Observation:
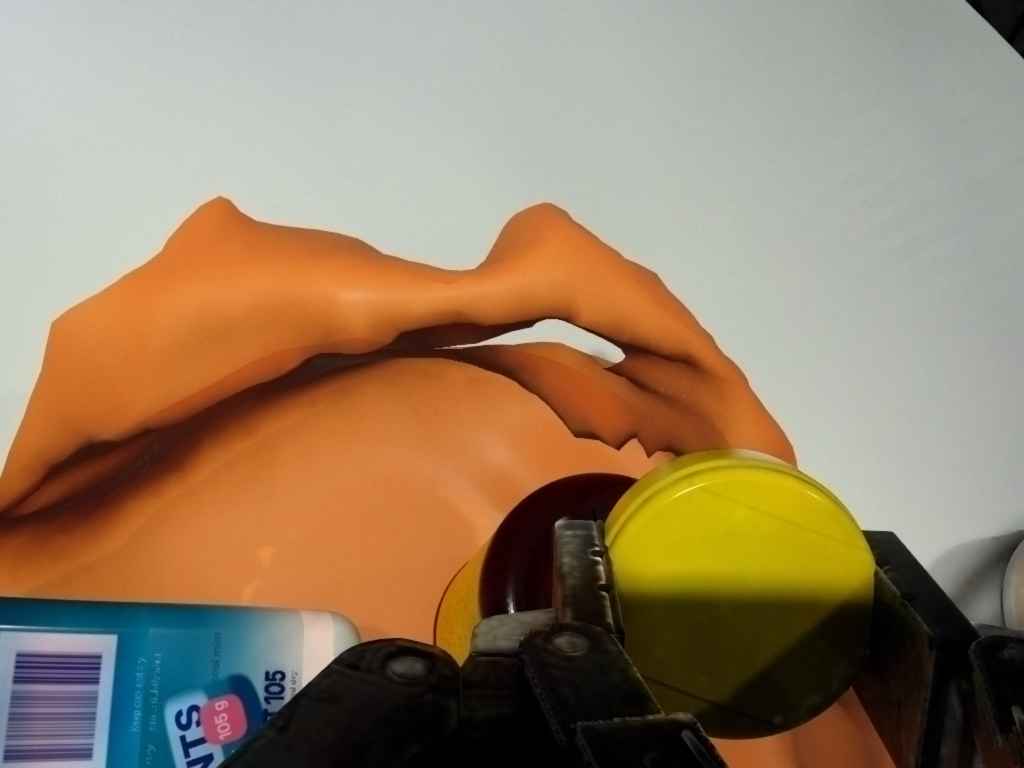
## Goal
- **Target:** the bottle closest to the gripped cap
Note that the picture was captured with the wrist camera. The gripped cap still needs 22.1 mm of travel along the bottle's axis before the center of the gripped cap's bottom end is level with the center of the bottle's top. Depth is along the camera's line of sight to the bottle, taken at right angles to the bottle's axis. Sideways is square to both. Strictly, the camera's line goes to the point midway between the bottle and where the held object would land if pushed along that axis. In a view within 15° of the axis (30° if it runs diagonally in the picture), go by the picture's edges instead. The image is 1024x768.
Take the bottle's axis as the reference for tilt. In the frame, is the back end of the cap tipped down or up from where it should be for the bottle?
down
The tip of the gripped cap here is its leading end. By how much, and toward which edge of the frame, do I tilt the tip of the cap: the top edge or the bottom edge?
19° toward the bottom edge
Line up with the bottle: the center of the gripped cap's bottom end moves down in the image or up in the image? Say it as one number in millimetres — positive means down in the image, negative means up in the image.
-5.0
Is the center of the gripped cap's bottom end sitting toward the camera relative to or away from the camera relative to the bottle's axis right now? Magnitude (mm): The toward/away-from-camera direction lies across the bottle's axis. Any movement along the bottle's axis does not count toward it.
3.2 mm away
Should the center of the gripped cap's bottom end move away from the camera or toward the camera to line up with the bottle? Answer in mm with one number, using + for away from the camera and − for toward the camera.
-3.2
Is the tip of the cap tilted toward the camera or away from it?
away
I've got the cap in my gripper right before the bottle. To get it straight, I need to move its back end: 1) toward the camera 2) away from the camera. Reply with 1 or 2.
2
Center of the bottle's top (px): (646, 576)
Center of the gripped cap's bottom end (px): (722, 576)
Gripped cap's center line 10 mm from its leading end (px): (734, 597)
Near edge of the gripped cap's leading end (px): (598, 616)
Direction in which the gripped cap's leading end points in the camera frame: [0.02, -0.14, 0.99]
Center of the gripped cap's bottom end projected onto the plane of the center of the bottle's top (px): (675, 596)
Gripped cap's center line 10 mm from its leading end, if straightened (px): (748, 565)
